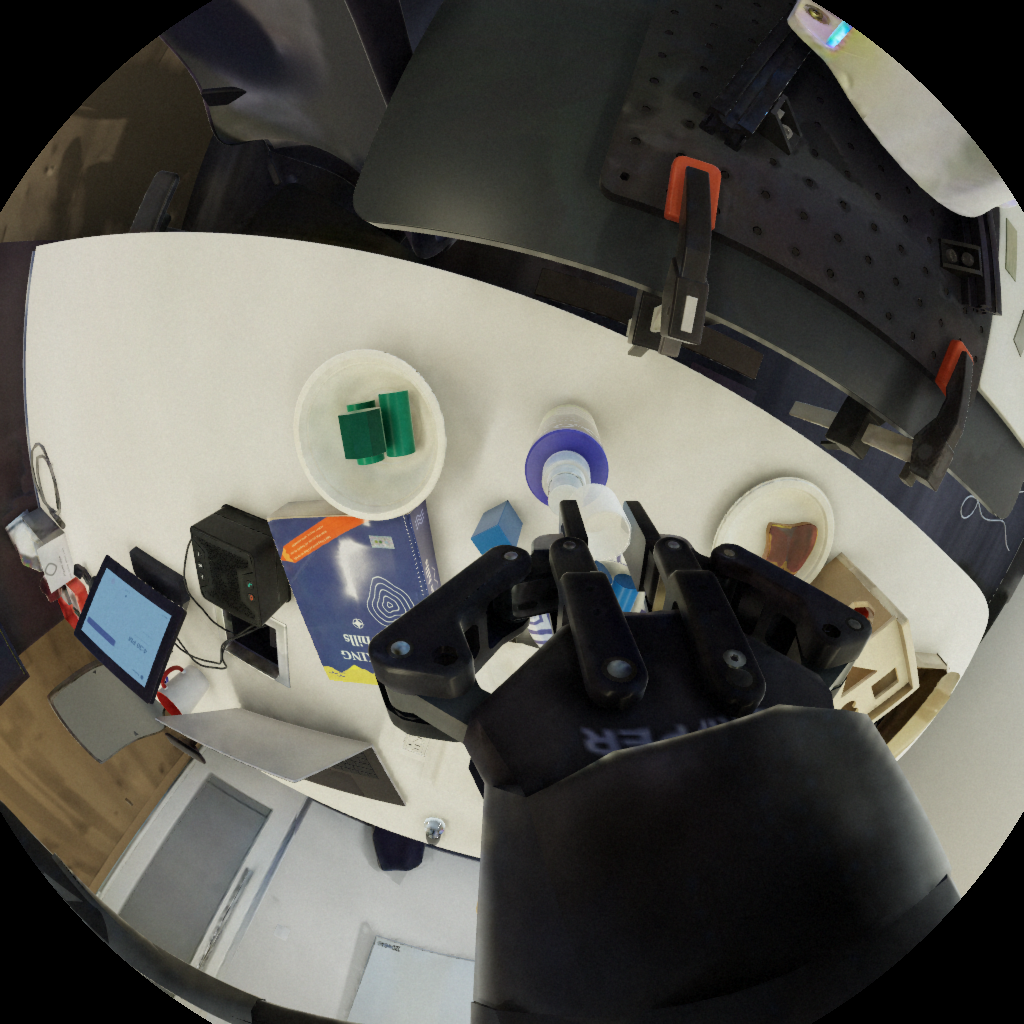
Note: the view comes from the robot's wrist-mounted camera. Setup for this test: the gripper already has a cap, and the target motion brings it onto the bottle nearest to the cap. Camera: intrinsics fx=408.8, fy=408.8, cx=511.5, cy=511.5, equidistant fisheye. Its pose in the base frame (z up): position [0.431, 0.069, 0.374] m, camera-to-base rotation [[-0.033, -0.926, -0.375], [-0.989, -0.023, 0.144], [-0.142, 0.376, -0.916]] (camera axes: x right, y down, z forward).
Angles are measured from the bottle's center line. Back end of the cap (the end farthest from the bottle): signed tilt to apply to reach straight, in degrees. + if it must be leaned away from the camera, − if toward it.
2°
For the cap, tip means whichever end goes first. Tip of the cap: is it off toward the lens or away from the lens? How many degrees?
Away from the lens, 2°
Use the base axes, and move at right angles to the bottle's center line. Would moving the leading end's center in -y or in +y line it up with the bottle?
+y
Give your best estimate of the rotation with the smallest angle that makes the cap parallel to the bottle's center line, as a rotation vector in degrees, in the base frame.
[-7, -2, 0]
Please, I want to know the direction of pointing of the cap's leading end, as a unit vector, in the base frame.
[-0.04, 0.12, -0.99]
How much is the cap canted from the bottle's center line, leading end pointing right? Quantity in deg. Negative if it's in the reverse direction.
-7
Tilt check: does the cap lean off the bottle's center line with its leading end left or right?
Left
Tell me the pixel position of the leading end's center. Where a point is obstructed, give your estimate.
[592, 509]
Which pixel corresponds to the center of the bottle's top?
[565, 501]
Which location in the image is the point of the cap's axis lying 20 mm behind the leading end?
[600, 525]
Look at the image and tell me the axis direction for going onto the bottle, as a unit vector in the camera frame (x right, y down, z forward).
[0.14, -0.38, 0.92]
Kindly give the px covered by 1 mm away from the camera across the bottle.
1.9
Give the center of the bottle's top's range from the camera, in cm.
19.7 cm
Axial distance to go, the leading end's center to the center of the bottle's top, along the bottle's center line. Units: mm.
10.5 mm
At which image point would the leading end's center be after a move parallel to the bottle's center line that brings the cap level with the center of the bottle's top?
[591, 501]
